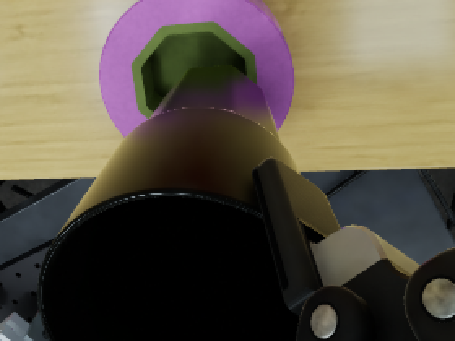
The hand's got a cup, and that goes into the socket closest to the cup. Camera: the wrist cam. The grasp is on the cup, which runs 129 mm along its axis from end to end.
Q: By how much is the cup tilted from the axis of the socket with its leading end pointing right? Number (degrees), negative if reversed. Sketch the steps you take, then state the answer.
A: Leading end at (215, 111)
50 mm back along its center line: (208, 160)
If it were straight, that would be at (209, 160)
The difference has a component of 1.3 px left
At about 2.44 px/mm, that's 1.3 / 2.44 = 0.5 mm
Its rear end leans asin(0.5 / 50) = 1° that way, so its leading end points right
So: 1
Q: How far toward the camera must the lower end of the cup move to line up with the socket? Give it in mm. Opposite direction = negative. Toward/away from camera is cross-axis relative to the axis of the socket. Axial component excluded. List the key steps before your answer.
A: Leading end at (215, 111), socket at (194, 83)
Gap along the axis ≈ 8.2 mm
Pushed straight in, it lands at (216, 105)
Its miss has a component of 17.1 px away from the camera
Scale that way ≈ 1.76 px/mm
Offset = 17.1 / 1.76 = 9.7 mm
So: 9.7
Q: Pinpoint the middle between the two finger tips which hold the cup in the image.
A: (185, 239)
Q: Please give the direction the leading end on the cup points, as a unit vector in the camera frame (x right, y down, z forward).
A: [0.11, -0.33, 0.94]
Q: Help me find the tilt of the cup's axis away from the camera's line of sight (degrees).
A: 24 degrees
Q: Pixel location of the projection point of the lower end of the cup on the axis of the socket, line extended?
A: (193, 89)
